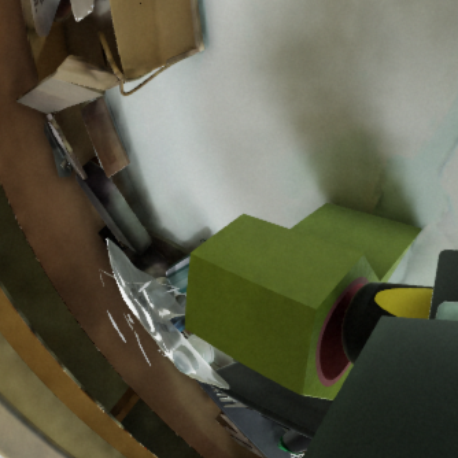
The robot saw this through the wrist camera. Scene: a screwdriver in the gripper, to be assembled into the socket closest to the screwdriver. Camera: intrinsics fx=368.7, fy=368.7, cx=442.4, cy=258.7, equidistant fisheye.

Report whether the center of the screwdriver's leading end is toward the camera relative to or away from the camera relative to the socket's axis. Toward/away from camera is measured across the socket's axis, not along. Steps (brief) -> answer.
Leading end at (351, 320), socket at (346, 332)
Gap along the axis ≈ 1.6 mm
Pushed straight in, it lands at (346, 318)
Its miss has a component of 5.1 px toward the camera
Scale that way ≈ 1.29 px/mm
Offset = 5.1 / 1.29 = 4.0 mm
Answer: Toward

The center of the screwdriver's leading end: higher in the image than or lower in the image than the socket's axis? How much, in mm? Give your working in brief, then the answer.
Leading end at (351, 320), socket at (346, 332)
Gap along the axis ≈ 1.6 mm
Pushed straight in, it lands at (346, 318)
Its miss has a component of 13.3 px up in the image
Scale that way ≈ 3.48 px/mm
Offset = 13.3 / 3.48 = 3.8 mm
Answer: Higher, 3.8 mm

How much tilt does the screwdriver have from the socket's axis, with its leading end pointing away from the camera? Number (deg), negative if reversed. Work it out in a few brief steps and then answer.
Leading end at (351, 320)
10 mm back along its center line: (384, 328)
If it were straight, that would be at (383, 332)
The difference has a component of 0.0 px away from the camera
At about 1.01 px/mm, that's 0.0 / 1.01 = 0.0 mm
Its tail end leans asin(0.0 / 10) = 0° that way
Answer: 0

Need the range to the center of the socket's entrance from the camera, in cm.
10.8 cm

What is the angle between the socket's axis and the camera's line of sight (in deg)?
69 degrees

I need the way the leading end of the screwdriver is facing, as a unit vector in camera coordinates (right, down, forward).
[-0.97, -0.19, 0.15]
